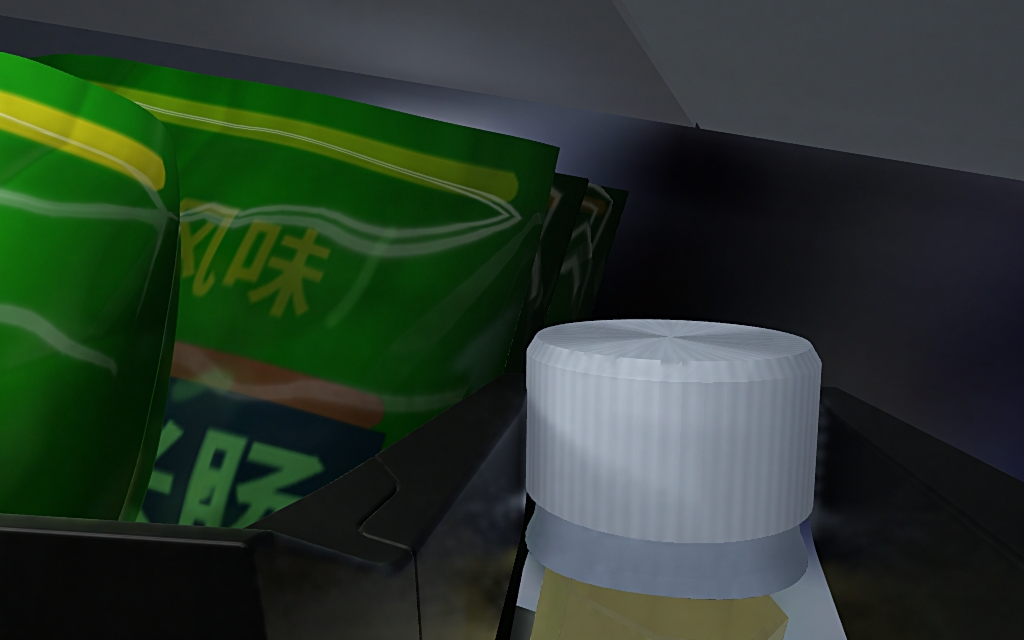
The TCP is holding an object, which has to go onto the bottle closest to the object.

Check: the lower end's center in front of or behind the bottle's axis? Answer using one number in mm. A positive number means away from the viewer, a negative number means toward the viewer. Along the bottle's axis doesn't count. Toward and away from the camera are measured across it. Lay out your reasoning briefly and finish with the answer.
Lower end at (662, 532), bottle at (665, 580)
Gap along the axis ≈ 5.4 mm
Pushed straight on, it lands at (653, 569)
Its miss has a component of 7.5 px away from the viewer
Scale that way ≈ 3.26 px/mm
Offset = 7.5 / 3.26 = 2.3 mm
Answer: 2.3
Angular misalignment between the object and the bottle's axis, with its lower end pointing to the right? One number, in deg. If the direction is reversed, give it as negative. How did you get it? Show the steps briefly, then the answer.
Lower end at (662, 532)
20 mm back along its center line: (667, 385)
If it were straight, that would be at (696, 389)
The difference has a component of 29.1 px to the left
At about 7.94 px/mm, that's 29.1 / 7.94 = 3.7 mm
Its back end leans asin(3.7 / 20) = 11° that way, so its lower end points to the right
Answer: 11
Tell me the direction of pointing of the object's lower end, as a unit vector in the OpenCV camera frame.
[-0.01, 0.99, 0.13]
